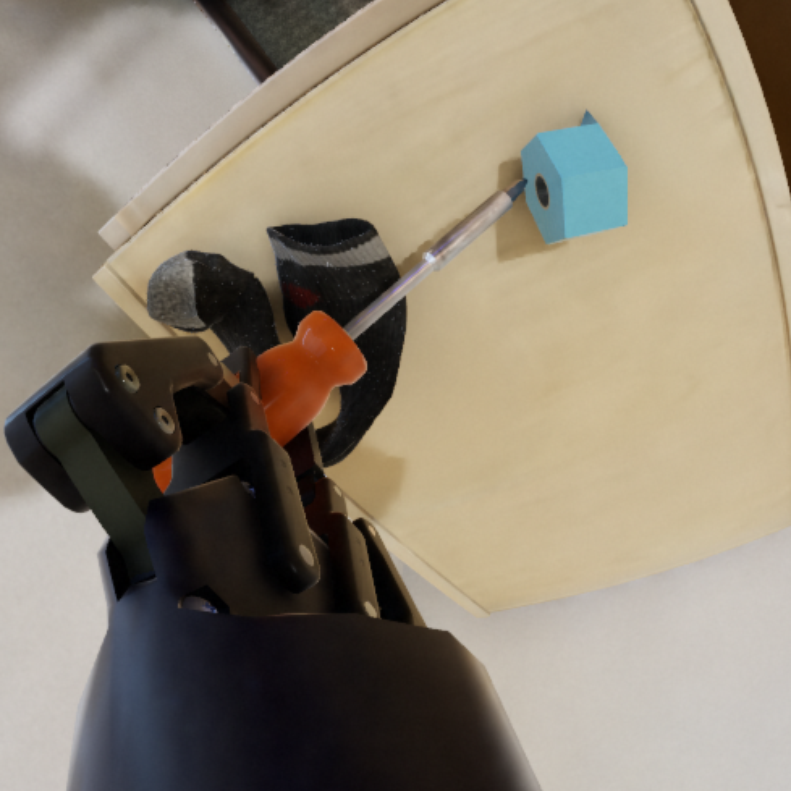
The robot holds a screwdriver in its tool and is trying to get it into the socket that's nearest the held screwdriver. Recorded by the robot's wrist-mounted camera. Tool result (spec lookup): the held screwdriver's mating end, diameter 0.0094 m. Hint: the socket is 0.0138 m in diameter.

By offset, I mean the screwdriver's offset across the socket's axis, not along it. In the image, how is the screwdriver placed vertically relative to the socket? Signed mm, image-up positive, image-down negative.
+6.2 mm

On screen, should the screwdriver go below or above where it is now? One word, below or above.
below

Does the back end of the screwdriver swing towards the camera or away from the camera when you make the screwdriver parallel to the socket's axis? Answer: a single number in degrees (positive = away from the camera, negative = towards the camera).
21

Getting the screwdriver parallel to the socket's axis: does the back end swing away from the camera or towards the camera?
away

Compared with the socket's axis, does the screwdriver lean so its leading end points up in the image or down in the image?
up

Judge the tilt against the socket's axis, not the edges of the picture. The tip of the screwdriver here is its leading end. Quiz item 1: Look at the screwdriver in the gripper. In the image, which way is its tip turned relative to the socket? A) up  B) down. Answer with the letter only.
A

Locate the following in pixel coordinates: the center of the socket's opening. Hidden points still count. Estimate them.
[542, 191]

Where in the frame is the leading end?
[526, 180]

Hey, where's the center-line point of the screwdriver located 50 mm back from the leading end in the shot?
[448, 247]

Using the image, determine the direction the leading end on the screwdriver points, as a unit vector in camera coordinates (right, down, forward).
[0.74, -0.64, 0.20]

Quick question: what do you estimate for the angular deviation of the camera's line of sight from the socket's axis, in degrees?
70°

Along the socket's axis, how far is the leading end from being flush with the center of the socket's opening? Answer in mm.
5.8 mm

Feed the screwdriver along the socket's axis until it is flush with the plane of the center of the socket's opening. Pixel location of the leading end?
[538, 177]

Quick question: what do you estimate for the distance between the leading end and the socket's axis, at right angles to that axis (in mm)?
6.3 mm
